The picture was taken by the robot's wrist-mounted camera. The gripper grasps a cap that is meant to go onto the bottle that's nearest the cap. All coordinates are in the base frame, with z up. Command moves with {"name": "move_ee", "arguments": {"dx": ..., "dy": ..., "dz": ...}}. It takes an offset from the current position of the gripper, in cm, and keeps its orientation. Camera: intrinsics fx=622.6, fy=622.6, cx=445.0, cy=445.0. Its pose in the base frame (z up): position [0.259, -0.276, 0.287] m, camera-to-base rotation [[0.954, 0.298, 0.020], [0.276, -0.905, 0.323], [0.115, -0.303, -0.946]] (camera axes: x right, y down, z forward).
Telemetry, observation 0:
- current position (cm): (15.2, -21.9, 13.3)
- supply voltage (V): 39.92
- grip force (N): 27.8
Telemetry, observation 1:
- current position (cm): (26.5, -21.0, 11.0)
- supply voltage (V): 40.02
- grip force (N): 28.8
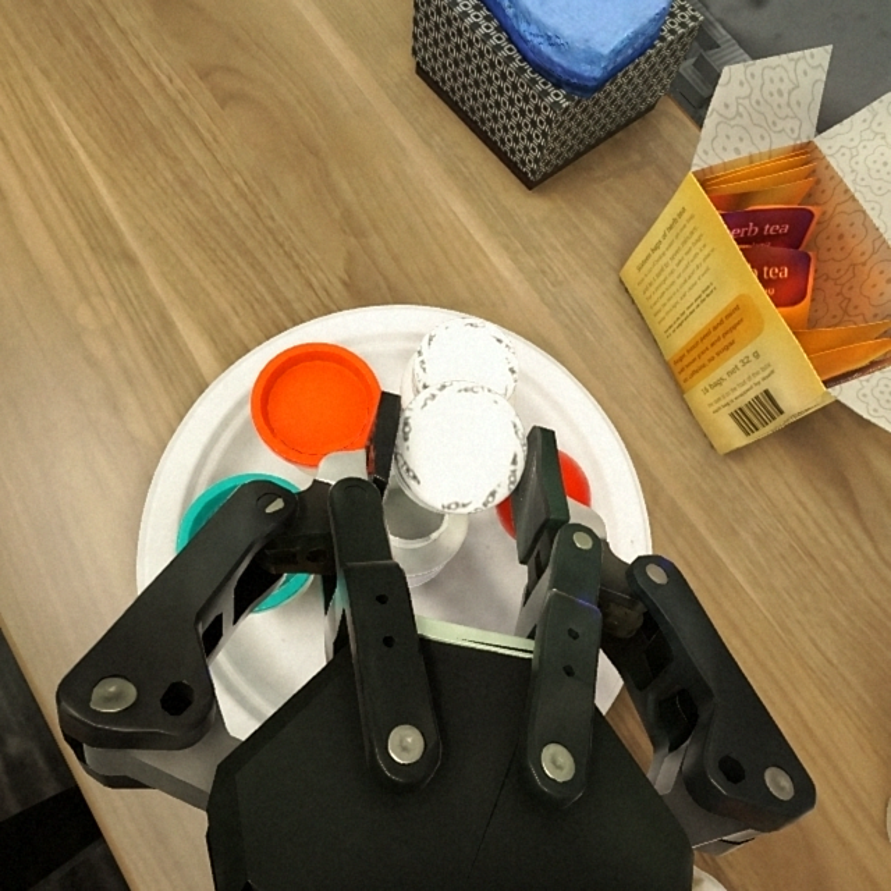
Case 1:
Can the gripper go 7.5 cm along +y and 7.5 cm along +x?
{"name": "move_ee", "arguments": {"dx": 7.5, "dy": 7.5, "dz": 0.0}}
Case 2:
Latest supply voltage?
40.02 V
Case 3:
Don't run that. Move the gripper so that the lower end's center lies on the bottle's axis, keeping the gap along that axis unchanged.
{"name": "move_ee", "arguments": {"dx": -0.8, "dy": -1.3, "dz": 0.0}}
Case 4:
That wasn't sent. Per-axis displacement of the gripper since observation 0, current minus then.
(11.3, 0.9, -2.3)
